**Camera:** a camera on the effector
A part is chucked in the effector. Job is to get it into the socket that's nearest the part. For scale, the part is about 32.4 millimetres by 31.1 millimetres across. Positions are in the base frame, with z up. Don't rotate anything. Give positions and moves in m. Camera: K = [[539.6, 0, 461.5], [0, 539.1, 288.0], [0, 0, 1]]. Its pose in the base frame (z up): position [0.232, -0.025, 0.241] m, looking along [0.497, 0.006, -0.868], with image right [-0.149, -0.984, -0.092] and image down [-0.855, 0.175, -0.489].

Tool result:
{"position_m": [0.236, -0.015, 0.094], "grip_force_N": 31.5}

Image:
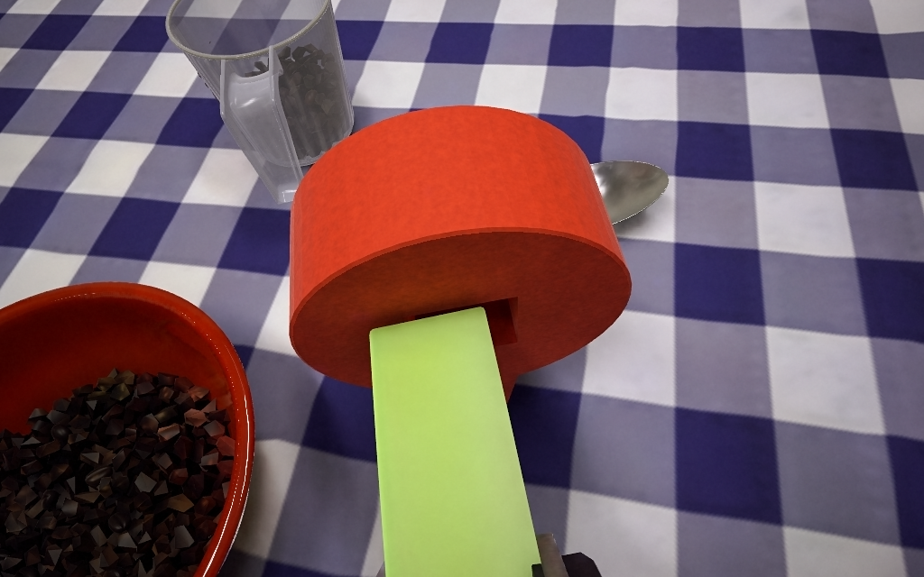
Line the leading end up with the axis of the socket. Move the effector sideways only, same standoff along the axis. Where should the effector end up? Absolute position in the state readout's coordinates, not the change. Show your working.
Now at [0.236, -0.015, 0.094]
Move by [0.000, -0.009, -0.003]
x: 0.236 + 0.000 = 0.236
y: -0.015 - 0.009 = -0.024
z: 0.094 - 0.003 = 0.091
Answer: [0.236, -0.024, 0.091]
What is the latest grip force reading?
31.5 N
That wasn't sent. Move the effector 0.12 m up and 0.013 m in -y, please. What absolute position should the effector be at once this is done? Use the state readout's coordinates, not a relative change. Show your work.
Now at [0.236, -0.015, 0.094]
Move by [0.000, -0.013, 0.120]
x: 0.236 + 0.000 = 0.236
y: -0.015 - 0.013 = -0.028
z: 0.094 + 0.120 = 0.214
Answer: [0.236, -0.028, 0.214]
